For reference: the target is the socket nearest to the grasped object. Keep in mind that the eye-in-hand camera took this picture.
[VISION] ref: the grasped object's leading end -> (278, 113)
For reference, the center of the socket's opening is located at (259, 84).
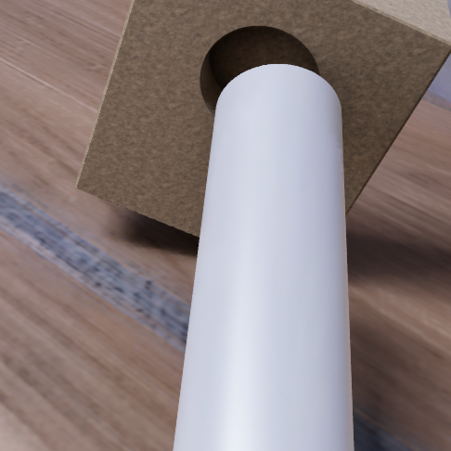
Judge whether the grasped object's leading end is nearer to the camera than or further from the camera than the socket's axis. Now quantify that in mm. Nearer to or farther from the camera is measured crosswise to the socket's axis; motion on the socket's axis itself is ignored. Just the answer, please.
nearer, 2 mm
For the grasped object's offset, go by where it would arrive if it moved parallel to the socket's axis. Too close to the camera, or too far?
Too close.
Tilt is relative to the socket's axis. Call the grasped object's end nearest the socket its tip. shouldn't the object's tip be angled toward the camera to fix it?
no
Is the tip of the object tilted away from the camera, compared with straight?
No
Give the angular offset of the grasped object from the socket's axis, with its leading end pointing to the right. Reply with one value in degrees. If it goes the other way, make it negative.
-6
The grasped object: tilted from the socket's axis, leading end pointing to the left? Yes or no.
yes
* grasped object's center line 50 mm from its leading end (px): (273, 224)
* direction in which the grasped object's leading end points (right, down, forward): [0.08, -0.78, 0.62]
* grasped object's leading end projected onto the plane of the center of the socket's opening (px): (283, 84)
